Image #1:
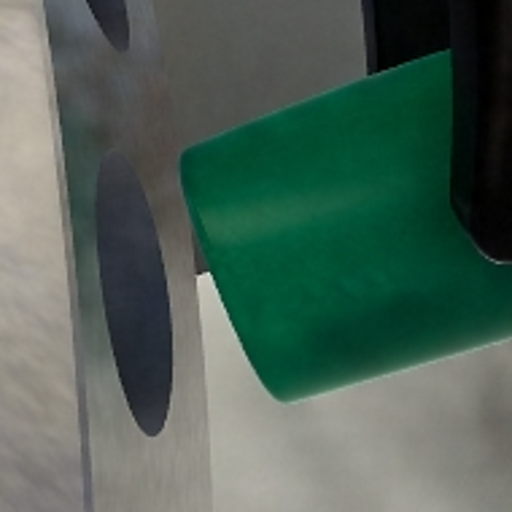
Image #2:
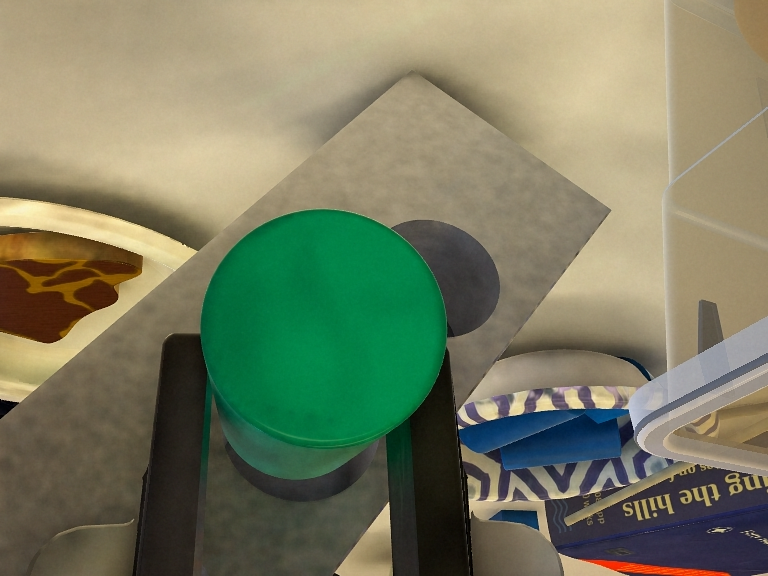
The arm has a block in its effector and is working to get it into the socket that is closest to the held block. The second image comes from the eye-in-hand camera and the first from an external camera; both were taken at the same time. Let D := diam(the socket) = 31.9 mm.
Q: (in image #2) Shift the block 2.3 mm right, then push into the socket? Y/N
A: No. Tilt the block's tail end 15 degrees to the far side, pivoting on its leading end. Then make that move, and guide it straight in.
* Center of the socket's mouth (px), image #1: (141, 291)
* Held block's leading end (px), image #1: (235, 276)
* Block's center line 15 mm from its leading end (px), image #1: (362, 231)
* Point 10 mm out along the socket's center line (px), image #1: (231, 282)
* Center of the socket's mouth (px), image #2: (302, 422)
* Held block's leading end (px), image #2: (297, 399)
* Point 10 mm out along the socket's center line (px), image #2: (309, 403)
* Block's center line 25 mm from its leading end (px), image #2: (306, 376)
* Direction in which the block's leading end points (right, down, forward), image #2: [-0.16, 0.28, 0.95]
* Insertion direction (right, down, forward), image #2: [-0.21, 0.51, 0.84]
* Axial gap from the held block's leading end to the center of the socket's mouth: 10.3 mm
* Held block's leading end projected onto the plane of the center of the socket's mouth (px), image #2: (291, 419)
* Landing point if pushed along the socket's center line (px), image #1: (145, 286)
